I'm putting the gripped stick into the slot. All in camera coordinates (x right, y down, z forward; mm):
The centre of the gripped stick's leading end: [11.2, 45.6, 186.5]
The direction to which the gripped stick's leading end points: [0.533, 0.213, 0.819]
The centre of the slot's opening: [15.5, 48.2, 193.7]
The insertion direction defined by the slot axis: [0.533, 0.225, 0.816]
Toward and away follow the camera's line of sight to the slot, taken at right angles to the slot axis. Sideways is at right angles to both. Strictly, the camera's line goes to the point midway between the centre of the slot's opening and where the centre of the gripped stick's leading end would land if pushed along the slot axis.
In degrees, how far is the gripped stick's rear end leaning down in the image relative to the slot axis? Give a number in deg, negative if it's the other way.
1
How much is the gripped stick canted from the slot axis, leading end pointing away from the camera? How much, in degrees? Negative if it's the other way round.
0
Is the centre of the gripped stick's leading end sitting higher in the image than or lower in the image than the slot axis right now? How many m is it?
0.0005 m higher
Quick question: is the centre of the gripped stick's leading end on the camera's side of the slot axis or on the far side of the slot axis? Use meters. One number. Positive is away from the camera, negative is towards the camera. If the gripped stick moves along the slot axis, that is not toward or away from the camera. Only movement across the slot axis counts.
-0.0004
